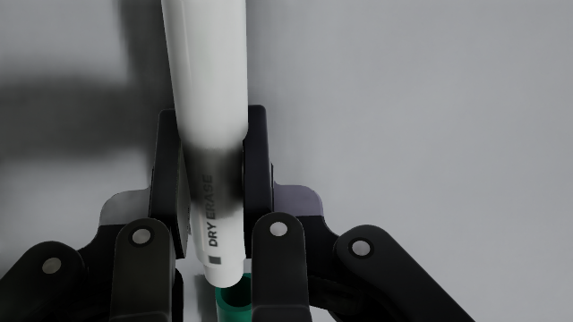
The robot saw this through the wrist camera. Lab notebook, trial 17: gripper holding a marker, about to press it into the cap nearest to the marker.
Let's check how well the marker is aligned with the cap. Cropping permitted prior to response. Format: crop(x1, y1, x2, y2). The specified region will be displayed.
crop(110, 122, 310, 322)
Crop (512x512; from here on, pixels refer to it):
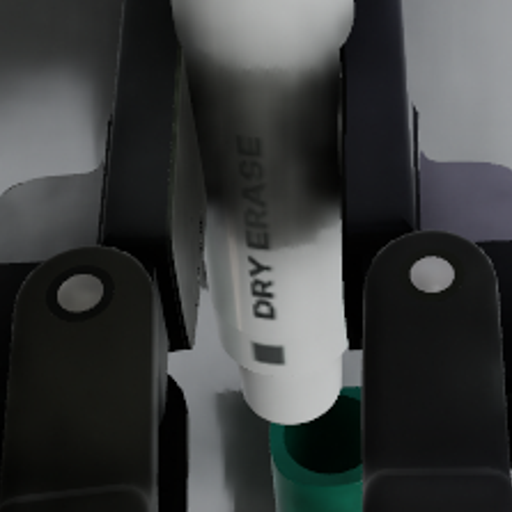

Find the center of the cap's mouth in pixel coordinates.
(331, 433)

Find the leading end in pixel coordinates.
(292, 386)

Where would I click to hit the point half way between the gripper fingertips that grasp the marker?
(271, 27)

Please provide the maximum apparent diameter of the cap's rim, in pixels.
96

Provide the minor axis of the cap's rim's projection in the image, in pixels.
80

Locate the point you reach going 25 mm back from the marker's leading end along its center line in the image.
(282, 264)

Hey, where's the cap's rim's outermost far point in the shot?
(328, 393)

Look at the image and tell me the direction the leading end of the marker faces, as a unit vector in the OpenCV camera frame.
[-0.03, 0.73, 0.68]

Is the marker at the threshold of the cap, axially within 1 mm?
No

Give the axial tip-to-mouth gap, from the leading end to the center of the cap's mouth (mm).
23

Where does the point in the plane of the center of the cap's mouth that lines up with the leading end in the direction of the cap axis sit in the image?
(299, 483)

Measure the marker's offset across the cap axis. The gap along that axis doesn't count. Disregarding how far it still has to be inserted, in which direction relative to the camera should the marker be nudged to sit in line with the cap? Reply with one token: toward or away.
away

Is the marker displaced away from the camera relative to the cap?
No

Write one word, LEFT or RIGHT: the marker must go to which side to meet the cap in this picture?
RIGHT

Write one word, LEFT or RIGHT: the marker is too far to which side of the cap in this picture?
LEFT

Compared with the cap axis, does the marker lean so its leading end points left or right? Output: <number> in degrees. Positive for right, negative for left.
0

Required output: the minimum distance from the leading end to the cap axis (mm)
10
